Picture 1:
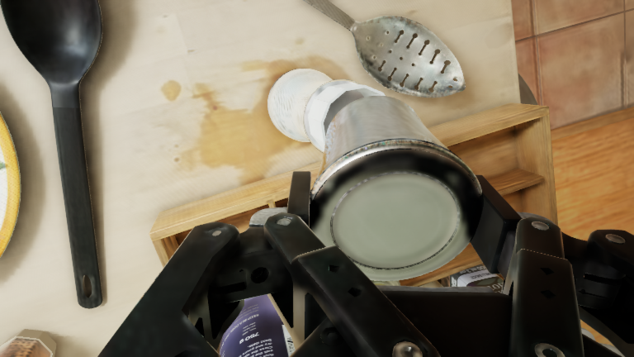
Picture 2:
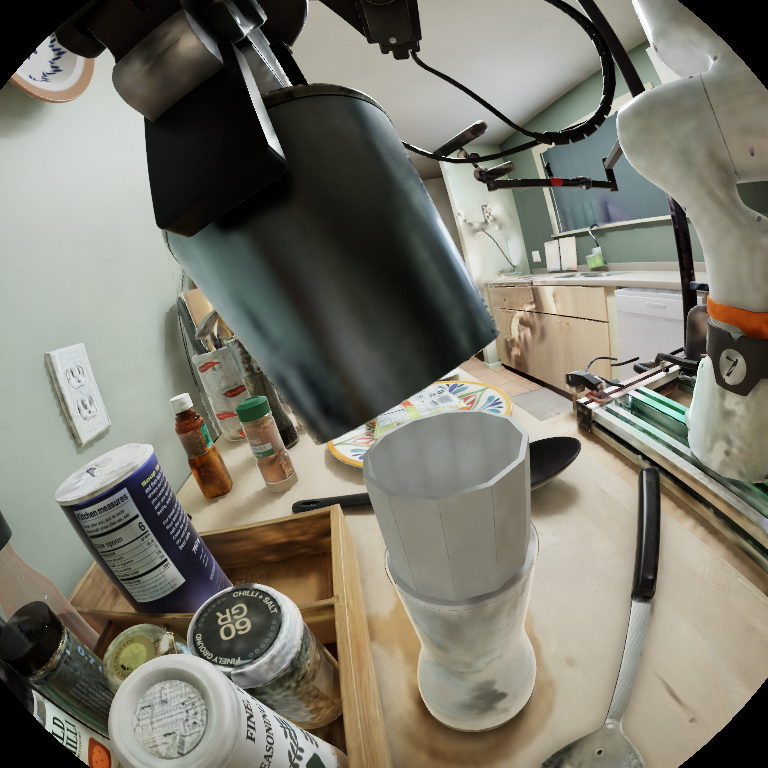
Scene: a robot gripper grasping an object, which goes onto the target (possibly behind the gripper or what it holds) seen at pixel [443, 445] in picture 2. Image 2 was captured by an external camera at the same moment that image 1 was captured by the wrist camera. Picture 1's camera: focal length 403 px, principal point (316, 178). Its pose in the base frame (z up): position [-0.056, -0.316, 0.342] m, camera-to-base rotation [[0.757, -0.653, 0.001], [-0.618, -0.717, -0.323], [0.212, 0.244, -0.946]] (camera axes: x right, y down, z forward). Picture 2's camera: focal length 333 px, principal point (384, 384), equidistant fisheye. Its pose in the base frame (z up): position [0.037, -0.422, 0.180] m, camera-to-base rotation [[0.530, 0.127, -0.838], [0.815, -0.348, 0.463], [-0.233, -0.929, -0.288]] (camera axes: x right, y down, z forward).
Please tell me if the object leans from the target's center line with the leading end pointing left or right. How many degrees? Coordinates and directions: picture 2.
Right, 19°
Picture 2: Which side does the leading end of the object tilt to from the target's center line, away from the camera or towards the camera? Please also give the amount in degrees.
Towards, 13°
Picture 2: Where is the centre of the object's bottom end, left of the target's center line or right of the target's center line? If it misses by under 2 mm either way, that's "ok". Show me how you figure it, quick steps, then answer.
Leading end at (407, 387), target at (443, 445)
Gap along the axis ≈ 17.1 mm
Pushed straight on, it lands at (422, 453)
Its miss has a component of 22.5 px left
Scale that way ≈ 4.11 px/mm
Offset = 22.5 / 4.11 = 5.5 mm
Answer: Left
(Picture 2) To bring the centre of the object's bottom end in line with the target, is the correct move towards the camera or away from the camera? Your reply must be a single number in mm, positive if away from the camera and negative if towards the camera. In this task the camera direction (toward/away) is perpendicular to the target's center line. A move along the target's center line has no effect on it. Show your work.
Picture 2: leading end at (407, 387), target at (443, 445)
Picture 1: leading end at (374, 141), target at (359, 125)
Let g be the gap along the axis, d the offset away from picture 2's camera, and s the offset to the right in picture 2
s ≈ -5.5 mm
In picture 2 it looks 14.1 mm out along the axis: 0.87 g + 0.49 d + 0.02 s = 14.1
In picture 1 it looks 9.2 mm out along the axis: 0.33 g - 0.85 d - 0.4 s = 9.2
Solving: g = 17.2 mm, d = -1.6 mm
Answer: +1.6
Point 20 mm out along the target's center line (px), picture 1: (372, 130)
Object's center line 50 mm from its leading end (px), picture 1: (389, 204)
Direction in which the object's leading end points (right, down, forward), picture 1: [0.00, -0.57, 0.82]
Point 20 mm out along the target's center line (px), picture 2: (428, 368)
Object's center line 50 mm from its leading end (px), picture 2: (298, 214)
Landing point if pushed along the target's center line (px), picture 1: (362, 135)
